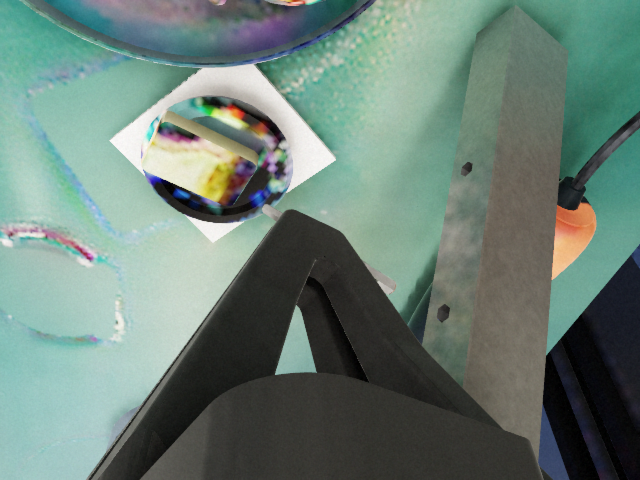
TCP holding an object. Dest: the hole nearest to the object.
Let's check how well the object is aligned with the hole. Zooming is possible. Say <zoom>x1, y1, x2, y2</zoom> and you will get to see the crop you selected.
<zoom>350, 230, 490, 370</zoom>
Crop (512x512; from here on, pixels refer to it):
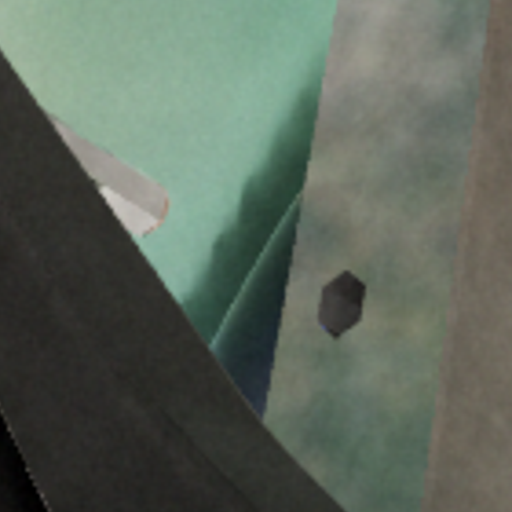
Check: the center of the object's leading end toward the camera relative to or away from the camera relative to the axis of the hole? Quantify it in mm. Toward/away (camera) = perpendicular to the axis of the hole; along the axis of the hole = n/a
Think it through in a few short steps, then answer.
Leading end at (158, 214), hole at (341, 304)
Gap along the axis ≈ 17.3 mm
Pushed straight in, it lands at (359, 318)
Its miss has a component of 23.2 px toward the camera
Scale that way ≈ 9.67 px/mm
Offset = 23.2 / 9.67 = 2.4 mm
So: Toward, 2.4 mm
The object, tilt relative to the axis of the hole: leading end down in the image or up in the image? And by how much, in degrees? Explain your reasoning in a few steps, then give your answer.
Leading end at (158, 214)
10 mm back along its center line: (30, 134)
If it were straight, that would be at (31, 149)
The difference has a component of 12.9 px up in the image
At about 16.57 px/mm, that's 12.9 / 16.57 = 0.8 mm
Its rear end leans asin(0.8 / 10) = 5° that way, so its leading end points down in the image
So: Down, 5 degrees
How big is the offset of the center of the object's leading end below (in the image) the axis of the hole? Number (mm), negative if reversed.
0.3
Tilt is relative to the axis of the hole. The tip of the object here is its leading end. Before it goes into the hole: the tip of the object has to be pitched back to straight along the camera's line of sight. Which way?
Away from the lens
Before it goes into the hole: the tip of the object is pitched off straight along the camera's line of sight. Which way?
Toward the lens
